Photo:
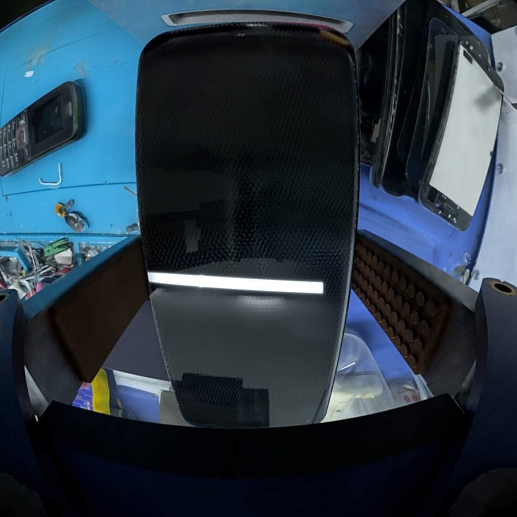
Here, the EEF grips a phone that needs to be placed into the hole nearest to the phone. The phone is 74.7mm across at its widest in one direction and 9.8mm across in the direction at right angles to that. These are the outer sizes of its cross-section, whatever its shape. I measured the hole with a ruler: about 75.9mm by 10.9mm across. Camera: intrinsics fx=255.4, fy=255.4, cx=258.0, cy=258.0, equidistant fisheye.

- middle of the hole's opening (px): (256, 15)
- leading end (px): (246, 26)
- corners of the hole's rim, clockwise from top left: (167, 14), (346, 21), (340, 32), (174, 25)
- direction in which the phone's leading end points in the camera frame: [-0.01, -0.96, -0.29]
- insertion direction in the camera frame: [0.07, -0.93, -0.36]
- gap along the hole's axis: 17 mm

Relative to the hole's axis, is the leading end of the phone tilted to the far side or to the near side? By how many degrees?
far side, 5°

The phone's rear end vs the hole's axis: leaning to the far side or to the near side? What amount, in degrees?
near side, 5°

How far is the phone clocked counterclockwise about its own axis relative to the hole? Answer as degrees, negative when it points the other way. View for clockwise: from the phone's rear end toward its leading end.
-1

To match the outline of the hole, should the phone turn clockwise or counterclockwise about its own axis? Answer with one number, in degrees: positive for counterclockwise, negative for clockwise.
1

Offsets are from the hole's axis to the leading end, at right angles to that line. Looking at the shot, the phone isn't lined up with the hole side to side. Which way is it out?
Left

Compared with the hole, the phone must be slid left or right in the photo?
Right

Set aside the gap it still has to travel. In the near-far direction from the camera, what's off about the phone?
It's too near the camera.

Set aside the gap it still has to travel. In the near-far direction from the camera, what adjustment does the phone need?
Move it farther from the camera.

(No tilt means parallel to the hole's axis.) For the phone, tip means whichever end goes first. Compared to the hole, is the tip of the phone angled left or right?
Left.

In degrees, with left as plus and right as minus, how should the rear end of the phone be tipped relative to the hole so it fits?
+4°
